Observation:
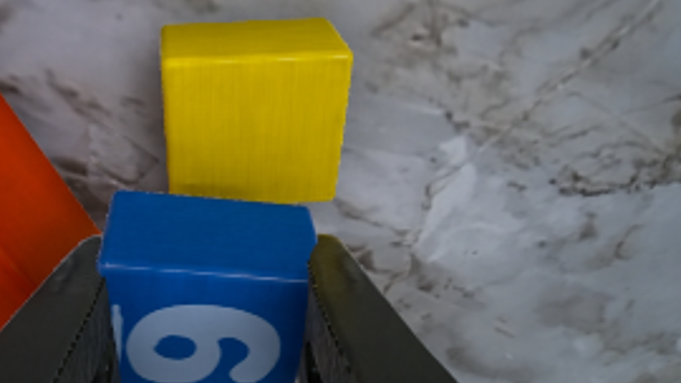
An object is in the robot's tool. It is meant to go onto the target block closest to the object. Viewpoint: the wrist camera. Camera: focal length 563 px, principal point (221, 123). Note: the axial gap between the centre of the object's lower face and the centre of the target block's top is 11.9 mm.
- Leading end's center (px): (202, 265)
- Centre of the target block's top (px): (257, 139)
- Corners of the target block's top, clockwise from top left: (160, 62), (356, 52), (336, 202), (170, 214)

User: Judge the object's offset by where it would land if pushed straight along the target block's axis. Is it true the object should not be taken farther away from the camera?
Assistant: Yes

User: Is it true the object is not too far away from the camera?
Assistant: No

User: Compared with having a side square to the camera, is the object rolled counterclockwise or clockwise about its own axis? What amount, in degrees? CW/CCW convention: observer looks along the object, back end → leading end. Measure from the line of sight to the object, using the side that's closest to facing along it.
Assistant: Clockwise, 6.3 degrees

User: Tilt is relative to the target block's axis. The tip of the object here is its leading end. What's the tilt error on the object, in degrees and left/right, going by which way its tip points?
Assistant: 4.5° right

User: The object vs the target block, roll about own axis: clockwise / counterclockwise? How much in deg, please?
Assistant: Clockwise, 7.7 degrees

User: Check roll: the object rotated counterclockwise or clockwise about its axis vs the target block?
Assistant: Clockwise

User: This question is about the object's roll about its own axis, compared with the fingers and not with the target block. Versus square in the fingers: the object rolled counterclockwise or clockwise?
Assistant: Clockwise
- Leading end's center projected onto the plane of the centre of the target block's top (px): (197, 213)
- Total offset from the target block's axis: 17.5 mm
